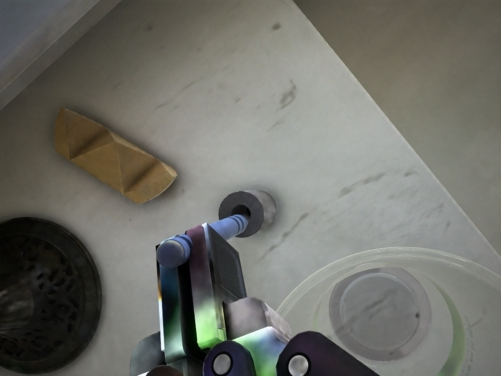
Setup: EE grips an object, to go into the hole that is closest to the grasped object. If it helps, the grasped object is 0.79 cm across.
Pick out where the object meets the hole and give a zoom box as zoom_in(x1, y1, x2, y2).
zoom_in(210, 180, 310, 280)
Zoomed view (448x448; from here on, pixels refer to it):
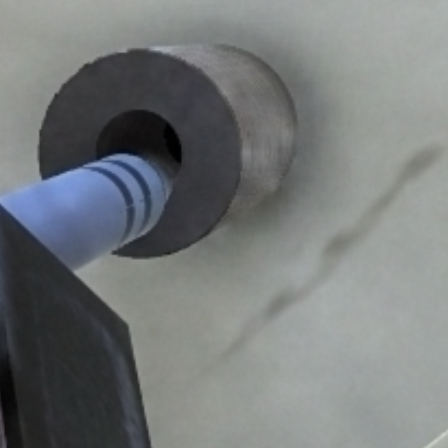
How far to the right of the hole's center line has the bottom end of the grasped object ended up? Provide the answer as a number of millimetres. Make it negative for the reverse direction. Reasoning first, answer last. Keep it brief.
Leading end at [156, 181], hole at [138, 154]
Gap along the axis ≈ 7.1 mm
Pushed straight in, it lands at [169, 176]
Its miss has a component of 31.4 px to the right
Scale that way ≈ 9.62 px/mm
Offset = 31.4 / 9.62 = 3.3 mm
=> 3.3
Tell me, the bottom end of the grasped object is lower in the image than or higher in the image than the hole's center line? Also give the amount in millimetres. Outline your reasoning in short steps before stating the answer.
Leading end at [156, 181], hole at [138, 154]
Gap along the axis ≈ 7.1 mm
Pushed straight in, it lands at [169, 176]
Its miss has a component of 22.2 px toward the bottom of the picture
Scale that way ≈ 9.84 px/mm
Offset = 22.2 / 9.84 = 2.3 mm
=> lower, 2.3 mm
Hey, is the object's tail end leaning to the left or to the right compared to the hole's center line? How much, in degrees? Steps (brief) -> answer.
Leading end at [156, 181]
30 mm back along its center line: [68, 221]
If it were straight, that would be at [89, 208]
The difference has a component of 21.4 px to the left
At about 11.51 px/mm, that's 21.4 / 11.51 = 1.9 mm
Its tail end leans asin(1.9 / 30) = 4° that way, so its leading end points to the right
=> left, 4 degrees
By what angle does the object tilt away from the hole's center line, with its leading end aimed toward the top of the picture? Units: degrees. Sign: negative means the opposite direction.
2
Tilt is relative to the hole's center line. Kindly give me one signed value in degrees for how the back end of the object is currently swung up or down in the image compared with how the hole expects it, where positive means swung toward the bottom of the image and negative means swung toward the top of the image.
+2°
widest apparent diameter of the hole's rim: 89 px
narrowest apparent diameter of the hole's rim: 86 px
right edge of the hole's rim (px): [181, 154]
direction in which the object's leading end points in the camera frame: [0.24, -0.04, 0.97]
